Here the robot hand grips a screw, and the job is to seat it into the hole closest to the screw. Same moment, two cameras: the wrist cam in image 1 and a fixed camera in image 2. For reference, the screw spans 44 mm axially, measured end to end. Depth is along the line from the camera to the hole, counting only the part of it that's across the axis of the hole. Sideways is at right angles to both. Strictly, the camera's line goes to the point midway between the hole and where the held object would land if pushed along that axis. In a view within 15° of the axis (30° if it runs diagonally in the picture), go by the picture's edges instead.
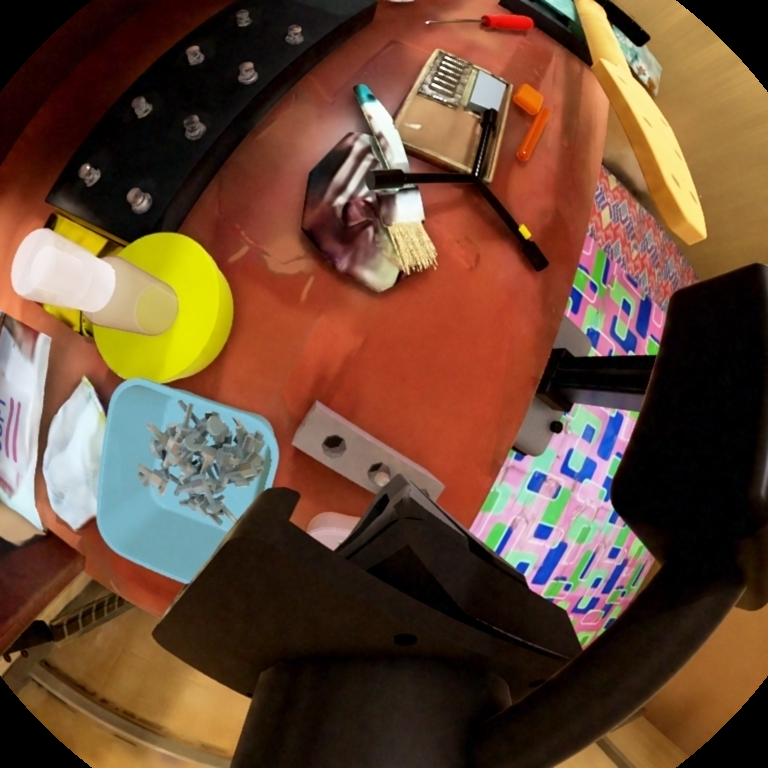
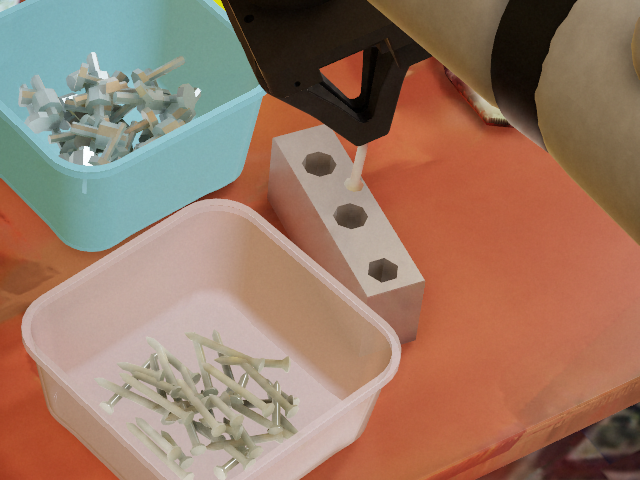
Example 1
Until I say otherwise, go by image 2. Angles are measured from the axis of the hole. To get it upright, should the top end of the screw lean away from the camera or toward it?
toward
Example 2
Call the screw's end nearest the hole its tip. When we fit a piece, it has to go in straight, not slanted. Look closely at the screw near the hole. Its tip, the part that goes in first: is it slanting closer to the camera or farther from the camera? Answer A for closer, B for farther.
A
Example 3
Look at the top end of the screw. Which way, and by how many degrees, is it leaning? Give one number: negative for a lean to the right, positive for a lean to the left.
-4.6°
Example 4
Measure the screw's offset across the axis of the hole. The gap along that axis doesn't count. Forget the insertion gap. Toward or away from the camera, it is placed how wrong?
Too far away from the camera
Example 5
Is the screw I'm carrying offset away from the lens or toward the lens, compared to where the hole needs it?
It's offset away from the lens.
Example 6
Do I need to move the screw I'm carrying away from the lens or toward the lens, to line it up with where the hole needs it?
I need to move it toward the lens.
